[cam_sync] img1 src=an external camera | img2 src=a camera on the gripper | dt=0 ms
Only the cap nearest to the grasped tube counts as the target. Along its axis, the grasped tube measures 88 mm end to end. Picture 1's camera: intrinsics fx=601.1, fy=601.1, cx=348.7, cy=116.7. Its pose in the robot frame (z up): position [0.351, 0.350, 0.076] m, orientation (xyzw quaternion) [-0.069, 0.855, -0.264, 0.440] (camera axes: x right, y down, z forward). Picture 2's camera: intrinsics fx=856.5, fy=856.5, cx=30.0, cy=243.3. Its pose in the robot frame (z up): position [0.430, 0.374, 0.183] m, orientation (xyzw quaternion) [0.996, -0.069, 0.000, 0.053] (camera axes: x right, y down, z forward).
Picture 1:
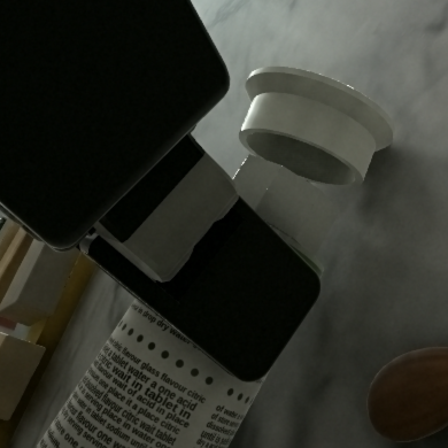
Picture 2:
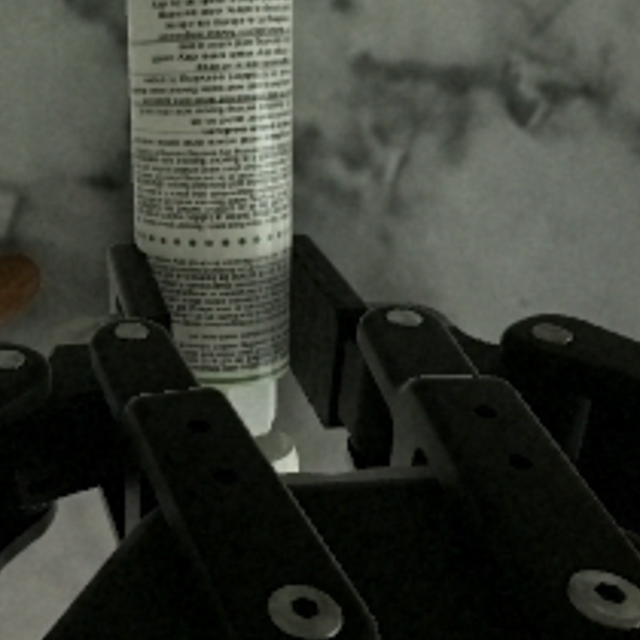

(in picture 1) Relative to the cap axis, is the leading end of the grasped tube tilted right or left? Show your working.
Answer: Leading end at [290, 186]
50 mm back along its center line: [149, 418]
If it were straight, that would be at [190, 438]
The difference has a component of 45.9 px left
At about 5.56 px/mm, that's 45.9 / 5.56 = 8.3 mm
Its tail end leans asin(8.3 / 50) = 10° that way, so its leading end points right
Answer: right
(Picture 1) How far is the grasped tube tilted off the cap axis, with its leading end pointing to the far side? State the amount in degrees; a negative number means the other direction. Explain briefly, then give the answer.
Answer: If it were straight, the grasped tube would be seen about 76° from end-on
It's seen about 76° from end-on
Its tail end leans 76 - 76 = 0°
Answer: 0
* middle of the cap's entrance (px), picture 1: [300, 160]
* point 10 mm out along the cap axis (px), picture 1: [283, 202]
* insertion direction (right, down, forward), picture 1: [0.32, -0.87, 0.37]
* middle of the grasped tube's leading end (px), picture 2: [215, 417]
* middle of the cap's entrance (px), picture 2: [220, 447]
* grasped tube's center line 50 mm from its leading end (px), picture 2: [211, 168]
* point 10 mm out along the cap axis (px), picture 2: [214, 398]
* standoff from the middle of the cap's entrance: 6.3 mm
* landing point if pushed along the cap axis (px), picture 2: [219, 447]
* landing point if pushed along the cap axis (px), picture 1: [301, 159]
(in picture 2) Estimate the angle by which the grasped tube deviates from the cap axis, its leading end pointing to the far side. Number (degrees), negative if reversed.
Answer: 8
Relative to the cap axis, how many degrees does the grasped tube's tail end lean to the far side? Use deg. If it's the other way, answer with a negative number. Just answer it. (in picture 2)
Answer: -8
